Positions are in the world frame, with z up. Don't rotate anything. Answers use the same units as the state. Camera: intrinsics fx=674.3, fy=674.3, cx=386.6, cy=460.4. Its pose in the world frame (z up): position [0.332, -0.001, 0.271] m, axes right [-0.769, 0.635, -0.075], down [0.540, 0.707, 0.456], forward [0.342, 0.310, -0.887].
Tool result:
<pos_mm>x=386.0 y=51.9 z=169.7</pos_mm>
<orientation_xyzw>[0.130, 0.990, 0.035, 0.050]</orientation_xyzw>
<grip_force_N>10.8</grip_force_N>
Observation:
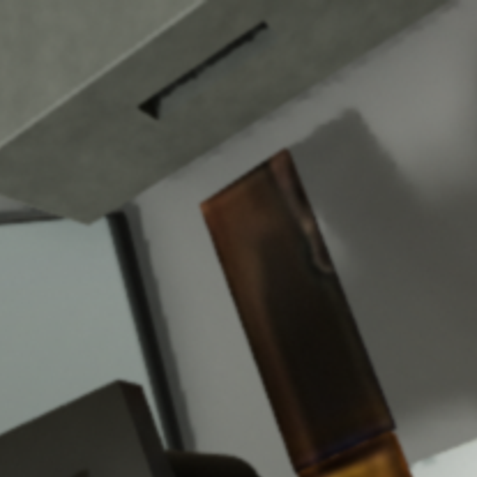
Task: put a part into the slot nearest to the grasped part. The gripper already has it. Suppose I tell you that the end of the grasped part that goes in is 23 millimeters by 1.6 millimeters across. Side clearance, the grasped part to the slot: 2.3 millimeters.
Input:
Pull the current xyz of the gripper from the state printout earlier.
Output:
x=386.0 y=51.9 z=169.7

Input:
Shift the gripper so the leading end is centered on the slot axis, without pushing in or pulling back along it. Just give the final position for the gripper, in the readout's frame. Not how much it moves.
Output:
x=375.9 y=44.5 z=190.0
